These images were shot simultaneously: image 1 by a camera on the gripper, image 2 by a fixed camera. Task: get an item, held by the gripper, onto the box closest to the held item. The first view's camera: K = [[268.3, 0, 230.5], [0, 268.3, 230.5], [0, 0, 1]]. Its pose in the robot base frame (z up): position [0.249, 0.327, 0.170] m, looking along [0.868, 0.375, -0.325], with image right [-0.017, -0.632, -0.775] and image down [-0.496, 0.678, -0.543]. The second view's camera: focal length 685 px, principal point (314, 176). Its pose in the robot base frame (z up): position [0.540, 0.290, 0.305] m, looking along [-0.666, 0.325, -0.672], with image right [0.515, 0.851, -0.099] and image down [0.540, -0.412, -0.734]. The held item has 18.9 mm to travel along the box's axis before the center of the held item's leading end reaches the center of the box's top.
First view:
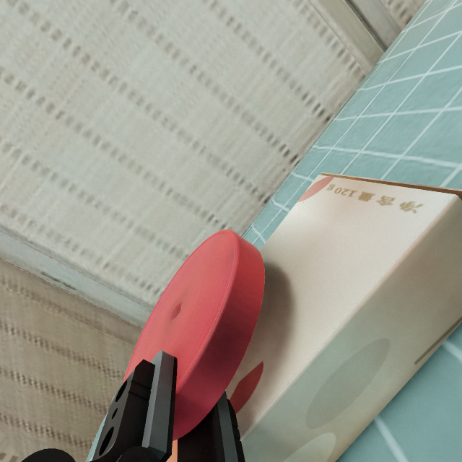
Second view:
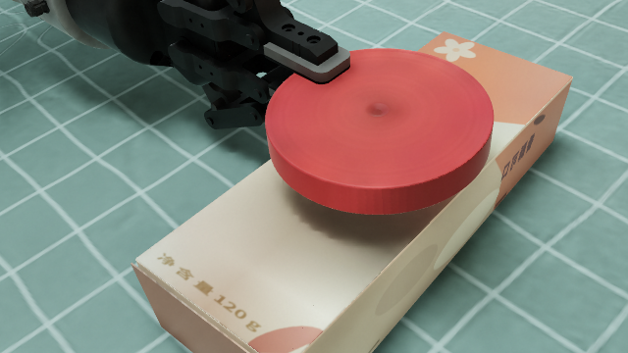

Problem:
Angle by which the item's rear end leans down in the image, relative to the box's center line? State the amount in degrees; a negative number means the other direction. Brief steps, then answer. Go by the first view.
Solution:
Leading end at (201, 324)
10 mm back along its center line: (184, 316)
If it were straight, that would be at (184, 316)
The difference has a component of 0.0 px up in the image
At about 2.15 px/mm, that's 0.0 / 2.15 = 0.0 mm
Its rear end leans asin(0.0 / 10) = 0° that way
Answer: 0
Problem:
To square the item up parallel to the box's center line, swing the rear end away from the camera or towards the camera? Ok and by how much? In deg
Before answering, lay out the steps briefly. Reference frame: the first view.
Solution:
Leading end at (201, 324)
10 mm back along its center line: (184, 316)
If it were straight, that would be at (184, 316)
The difference has a component of 0.2 px away from the camera
At about 0.69 px/mm, that's 0.2 / 0.69 = 0.3 mm
Its rear end leans asin(0.3 / 10) = 2° that way, so its leading end points towards the camera
Answer: 2° towards
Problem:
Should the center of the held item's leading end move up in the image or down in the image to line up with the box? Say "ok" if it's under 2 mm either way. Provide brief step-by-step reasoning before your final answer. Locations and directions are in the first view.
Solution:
Leading end at (201, 324), box at (225, 350)
Gap along the axis ≈ 18.9 mm
Pushed straight on, it lands at (229, 340)
Its miss has a component of 10.9 px up in the image
Scale that way ≈ 2.04 px/mm
Offset = 10.9 / 2.04 = 5.3 mm
Answer: Down
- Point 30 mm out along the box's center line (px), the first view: (177, 325)
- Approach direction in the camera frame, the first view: [0.77, 0.54, 0.33]
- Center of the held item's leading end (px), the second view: (377, 136)
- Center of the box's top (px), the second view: (380, 160)
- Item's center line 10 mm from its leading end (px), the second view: (377, 118)
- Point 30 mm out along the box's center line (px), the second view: (378, 108)
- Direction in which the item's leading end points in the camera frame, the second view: [0.07, 0.73, 0.68]
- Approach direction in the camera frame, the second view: [0.10, 0.73, 0.67]
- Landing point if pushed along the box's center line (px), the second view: (379, 168)
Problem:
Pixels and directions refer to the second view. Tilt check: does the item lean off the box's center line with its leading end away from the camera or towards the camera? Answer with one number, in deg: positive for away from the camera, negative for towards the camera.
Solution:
0
